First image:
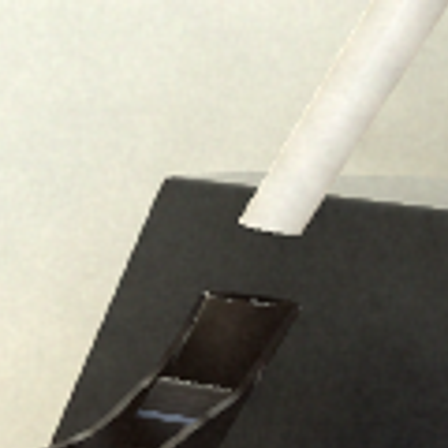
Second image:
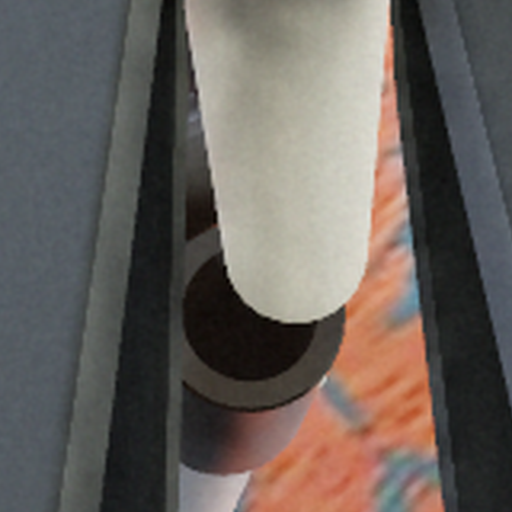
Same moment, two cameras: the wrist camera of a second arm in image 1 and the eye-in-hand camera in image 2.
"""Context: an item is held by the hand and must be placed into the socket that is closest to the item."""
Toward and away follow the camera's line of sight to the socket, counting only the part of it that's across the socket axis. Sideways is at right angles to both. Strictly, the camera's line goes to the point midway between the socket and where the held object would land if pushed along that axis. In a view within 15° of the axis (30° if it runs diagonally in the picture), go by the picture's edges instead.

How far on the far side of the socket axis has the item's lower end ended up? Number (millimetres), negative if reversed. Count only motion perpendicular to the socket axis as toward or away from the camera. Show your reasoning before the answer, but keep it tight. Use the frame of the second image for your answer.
The second image: leading end at [296, 251], socket at [249, 313]
The first image: leading end at [269, 227], socket at [251, 298]
Let g be the gap along the axis, d the offset away from the second image's camera, and s the offset to the right in the second image
s ≈ 2.5 mm
In the second image it looks 6.6 mm out along the axis: 0.26 g + 0.97 d - 0.02 s = 6.6
In the first image it looks 15.4 mm out along the axis: 0.99 g - 0.08 d + 0.08 s = 15.4
Solving: g = 15.6 mm, d = 2.7 mm
=> 2.7
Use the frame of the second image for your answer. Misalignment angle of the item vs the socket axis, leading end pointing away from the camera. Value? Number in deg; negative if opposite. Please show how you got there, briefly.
Leading end at [296, 251]
50 mm back along its center line: [289, 75]
If it were straight, that would be at [362, 56]
The difference has a component of 38.6 px nearer to the camera
At about 12.89 px/mm, that's 38.6 / 12.89 = 3.0 mm
Its tail end leans asin(3.0 / 50) = 3° that way, so its leading end points further from the camera
=> 3
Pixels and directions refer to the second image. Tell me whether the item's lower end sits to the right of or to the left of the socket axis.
right
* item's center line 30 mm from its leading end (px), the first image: [363, 76]
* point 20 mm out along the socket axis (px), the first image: [298, 208]
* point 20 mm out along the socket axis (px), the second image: [266, 256]
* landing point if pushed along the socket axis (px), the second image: [281, 295]
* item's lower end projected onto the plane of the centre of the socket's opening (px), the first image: [234, 296]
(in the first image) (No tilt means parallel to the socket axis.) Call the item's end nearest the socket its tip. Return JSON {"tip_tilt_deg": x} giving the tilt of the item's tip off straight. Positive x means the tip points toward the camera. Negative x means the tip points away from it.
{"tip_tilt_deg": -2}
